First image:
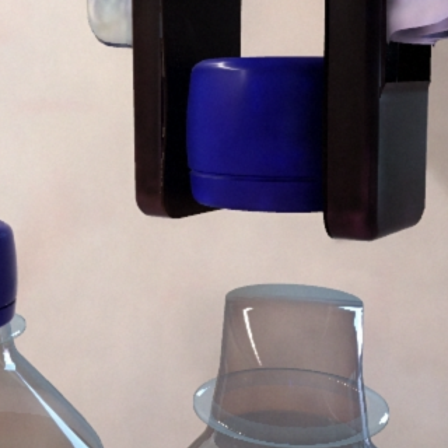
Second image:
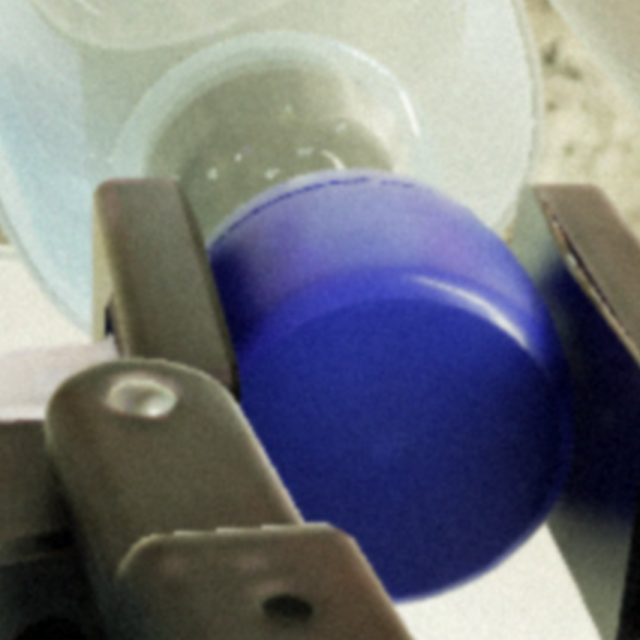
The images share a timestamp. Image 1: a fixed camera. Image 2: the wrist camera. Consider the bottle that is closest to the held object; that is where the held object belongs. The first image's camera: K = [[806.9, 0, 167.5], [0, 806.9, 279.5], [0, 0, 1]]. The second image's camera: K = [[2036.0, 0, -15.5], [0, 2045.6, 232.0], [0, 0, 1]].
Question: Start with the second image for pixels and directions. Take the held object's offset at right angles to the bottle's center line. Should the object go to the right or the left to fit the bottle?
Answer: It should go to the left.
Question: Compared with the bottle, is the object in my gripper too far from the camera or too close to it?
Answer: It's too close to the camera.
